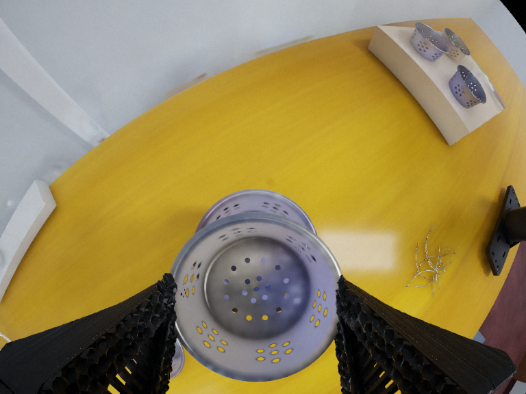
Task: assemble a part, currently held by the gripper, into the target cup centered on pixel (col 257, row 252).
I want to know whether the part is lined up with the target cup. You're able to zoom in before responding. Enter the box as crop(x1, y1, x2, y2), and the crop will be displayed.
crop(150, 124, 420, 394)
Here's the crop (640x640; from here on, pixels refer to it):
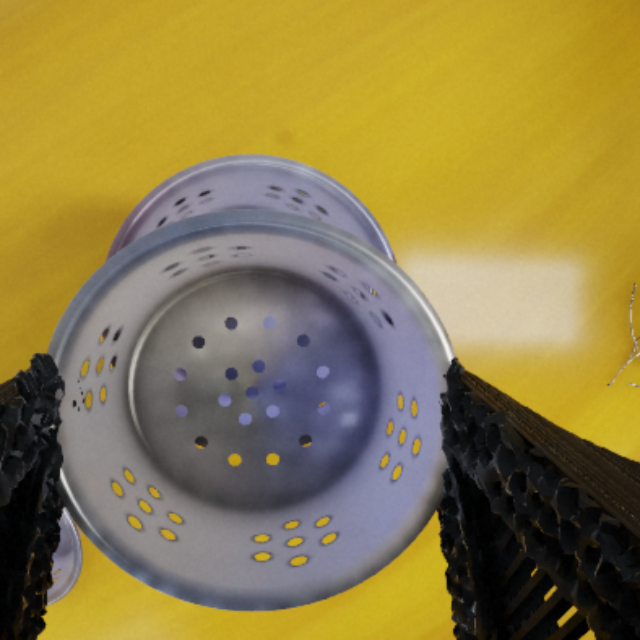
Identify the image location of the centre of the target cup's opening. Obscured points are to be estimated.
[254, 305]
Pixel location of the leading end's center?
[252, 392]
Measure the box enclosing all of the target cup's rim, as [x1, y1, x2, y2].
[113, 165, 390, 441]
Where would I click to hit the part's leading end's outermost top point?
[252, 266]
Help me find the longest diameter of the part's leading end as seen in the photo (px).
253 px
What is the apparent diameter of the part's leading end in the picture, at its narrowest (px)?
241 px
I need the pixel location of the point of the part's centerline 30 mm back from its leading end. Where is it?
[250, 420]
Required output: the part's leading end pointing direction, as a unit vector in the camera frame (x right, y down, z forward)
[-0.02, 0.24, 0.97]
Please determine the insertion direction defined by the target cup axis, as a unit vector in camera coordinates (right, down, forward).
[-0.08, 0.21, 0.97]
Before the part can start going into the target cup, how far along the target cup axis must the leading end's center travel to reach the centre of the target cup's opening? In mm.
Unclear from nearly end-on: probably 0 to 8 mm. A look from the side would help.
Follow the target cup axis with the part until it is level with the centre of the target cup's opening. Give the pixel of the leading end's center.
[251, 389]
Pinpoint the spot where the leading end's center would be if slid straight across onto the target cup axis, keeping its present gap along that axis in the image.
[255, 305]
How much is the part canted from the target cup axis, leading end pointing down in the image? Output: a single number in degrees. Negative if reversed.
+2
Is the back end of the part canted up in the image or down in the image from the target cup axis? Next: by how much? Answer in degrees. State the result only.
Up, 2°
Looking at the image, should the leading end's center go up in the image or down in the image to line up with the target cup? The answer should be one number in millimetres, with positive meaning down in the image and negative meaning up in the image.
-20.5
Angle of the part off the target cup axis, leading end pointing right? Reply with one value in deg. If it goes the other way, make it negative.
+4
